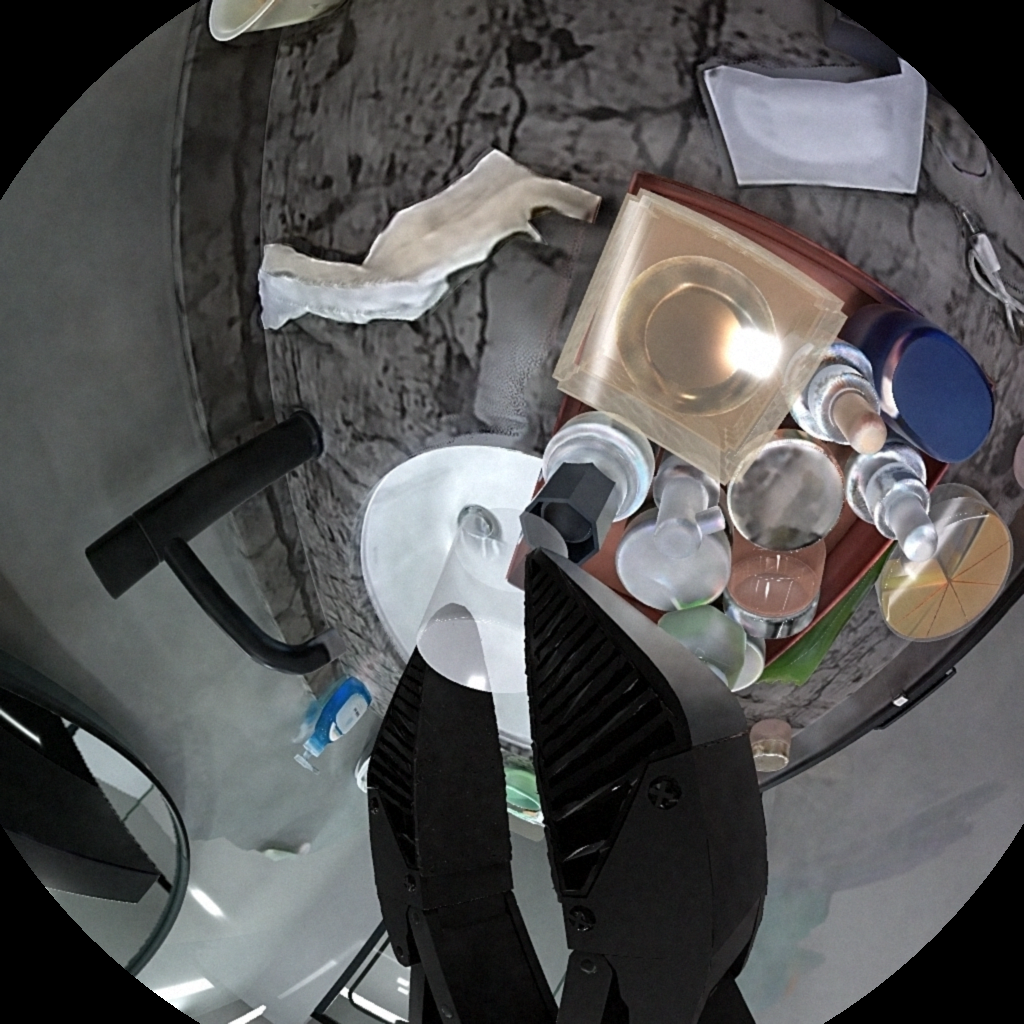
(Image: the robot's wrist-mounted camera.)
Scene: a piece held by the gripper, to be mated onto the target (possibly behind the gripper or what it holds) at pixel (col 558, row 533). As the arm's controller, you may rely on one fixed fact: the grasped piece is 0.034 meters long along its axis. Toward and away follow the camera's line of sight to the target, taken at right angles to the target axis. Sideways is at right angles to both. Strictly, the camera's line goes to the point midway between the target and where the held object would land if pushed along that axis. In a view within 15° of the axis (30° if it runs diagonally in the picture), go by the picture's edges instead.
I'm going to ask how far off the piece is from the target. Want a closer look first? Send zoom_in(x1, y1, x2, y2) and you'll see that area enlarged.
zoom_in(360, 450, 630, 720)
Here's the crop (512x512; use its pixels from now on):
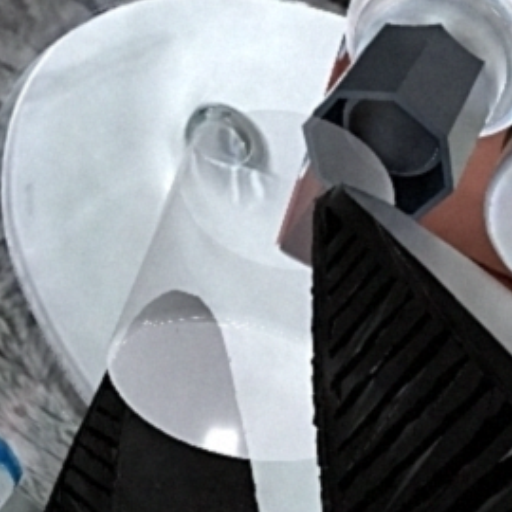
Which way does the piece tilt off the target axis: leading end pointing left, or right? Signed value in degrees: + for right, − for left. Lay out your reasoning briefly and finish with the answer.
Leading end at (285, 197)
30 mm back along its center line: (242, 371)
If it were straight, that would be at (174, 345)
The difference has a component of 70.1 px right
At about 8.48 px/mm, that's 70.1 / 8.48 = 8.3 mm
Its tail end leans asin(8.3 / 30) = 16° that way, so its leading end points left
So: -16
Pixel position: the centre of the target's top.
(376, 158)
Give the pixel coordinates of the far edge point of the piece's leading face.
(247, 259)
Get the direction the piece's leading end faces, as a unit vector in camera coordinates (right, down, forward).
[0.16, -0.61, 0.78]
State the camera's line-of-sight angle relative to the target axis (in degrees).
41°
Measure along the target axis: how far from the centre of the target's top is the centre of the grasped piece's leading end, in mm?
15.9 mm
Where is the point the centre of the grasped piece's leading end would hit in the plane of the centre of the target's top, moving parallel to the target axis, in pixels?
(328, 136)
